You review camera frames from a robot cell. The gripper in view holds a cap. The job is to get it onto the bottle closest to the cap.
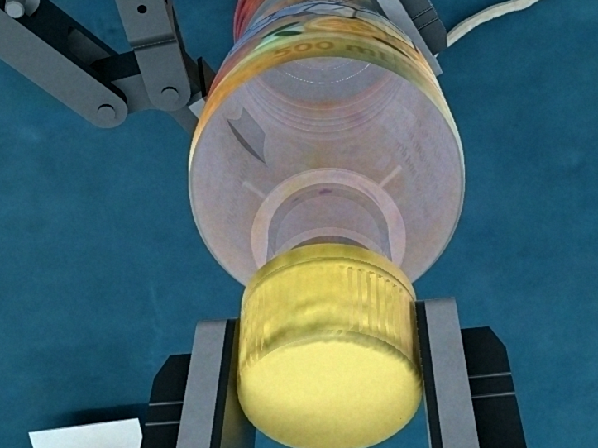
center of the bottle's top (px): (329, 286)
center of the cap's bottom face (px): (329, 310)
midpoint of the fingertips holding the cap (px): (332, 372)
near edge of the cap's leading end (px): (329, 243)
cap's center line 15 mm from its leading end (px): (330, 374)
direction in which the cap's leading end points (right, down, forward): [-0.01, -0.64, 0.76]
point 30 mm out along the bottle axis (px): (329, 374)
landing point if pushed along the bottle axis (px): (329, 266)
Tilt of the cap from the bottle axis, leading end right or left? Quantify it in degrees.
0 degrees
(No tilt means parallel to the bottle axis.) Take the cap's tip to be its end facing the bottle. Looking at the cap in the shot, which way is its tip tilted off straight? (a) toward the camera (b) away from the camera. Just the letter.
a
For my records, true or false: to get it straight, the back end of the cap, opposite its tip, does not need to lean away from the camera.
True
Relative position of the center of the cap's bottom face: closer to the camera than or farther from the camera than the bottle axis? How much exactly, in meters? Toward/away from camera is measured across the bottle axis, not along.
0.005 m closer
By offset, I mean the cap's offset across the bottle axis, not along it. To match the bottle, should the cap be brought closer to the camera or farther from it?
Farther
